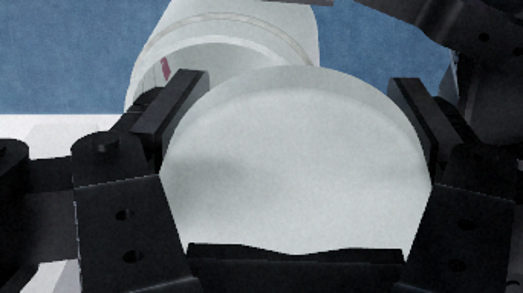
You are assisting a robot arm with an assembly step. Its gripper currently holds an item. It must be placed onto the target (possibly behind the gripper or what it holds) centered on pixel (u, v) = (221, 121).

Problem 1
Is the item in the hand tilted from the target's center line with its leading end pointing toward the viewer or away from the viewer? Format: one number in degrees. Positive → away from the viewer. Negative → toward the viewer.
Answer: 2

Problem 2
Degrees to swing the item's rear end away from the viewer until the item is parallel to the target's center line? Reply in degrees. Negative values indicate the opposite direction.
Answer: 2
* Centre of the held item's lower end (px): (295, 178)
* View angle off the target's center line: 35°
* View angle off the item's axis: 38°
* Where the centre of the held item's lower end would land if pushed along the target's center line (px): (298, 123)
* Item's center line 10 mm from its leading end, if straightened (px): (294, 212)
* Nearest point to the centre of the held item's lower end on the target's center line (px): (207, 176)
